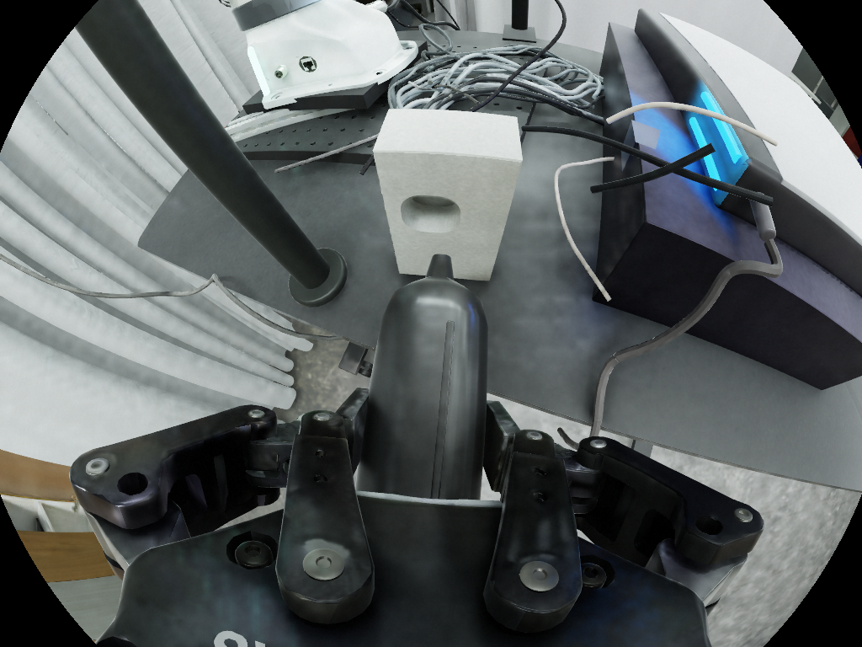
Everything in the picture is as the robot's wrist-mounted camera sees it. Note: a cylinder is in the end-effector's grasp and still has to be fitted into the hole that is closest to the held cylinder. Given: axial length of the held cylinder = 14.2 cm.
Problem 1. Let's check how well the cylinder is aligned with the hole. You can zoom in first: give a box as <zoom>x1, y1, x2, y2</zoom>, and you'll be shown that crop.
<zoom>250, 70, 680, 500</zoom>
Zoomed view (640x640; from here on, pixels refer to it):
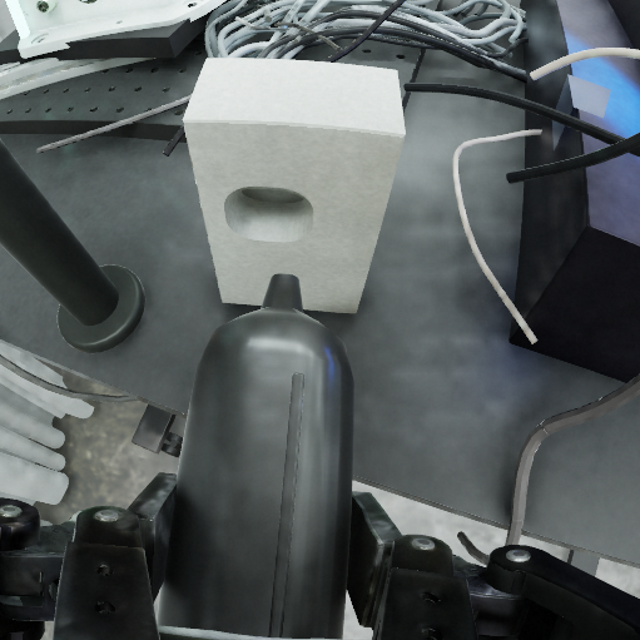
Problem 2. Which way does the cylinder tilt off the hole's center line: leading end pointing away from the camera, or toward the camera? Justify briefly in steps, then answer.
Leading end at [285, 281]
50 mm back along its center line: [270, 428]
If it were straight, that would be at [268, 430]
The difference has a component of 2.1 px toward the camera
At about 0.87 px/mm, that's 2.1 / 0.87 = 2.4 mm
Its rear end leans asin(2.4 / 50) = 3° that way, so its leading end points away from the camera
=> Away
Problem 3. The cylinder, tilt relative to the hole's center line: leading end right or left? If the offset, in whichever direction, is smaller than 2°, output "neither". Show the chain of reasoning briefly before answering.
Leading end at [285, 281]
50 mm back along its center line: [270, 428]
If it were straight, that would be at [268, 430]
The difference has a component of 2.1 px right
At about 3.51 px/mm, that's 2.1 / 3.51 = 0.6 mm
Its rear end leans asin(0.6 / 50) = 1° that way, so its leading end points left
=> neither
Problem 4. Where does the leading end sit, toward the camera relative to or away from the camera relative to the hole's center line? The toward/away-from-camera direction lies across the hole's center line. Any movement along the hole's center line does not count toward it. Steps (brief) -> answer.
Leading end at [285, 281], hole at [268, 216]
Gap along the axis ≈ 29.0 mm
Pushed straight in, it lands at [292, 214]
Its miss has a component of 4.5 px toward the camera
Scale that way ≈ 1.75 px/mm
Offset = 4.5 / 1.75 = 2.6 mm
=> Toward
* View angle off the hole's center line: 50°
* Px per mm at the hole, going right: 2.8
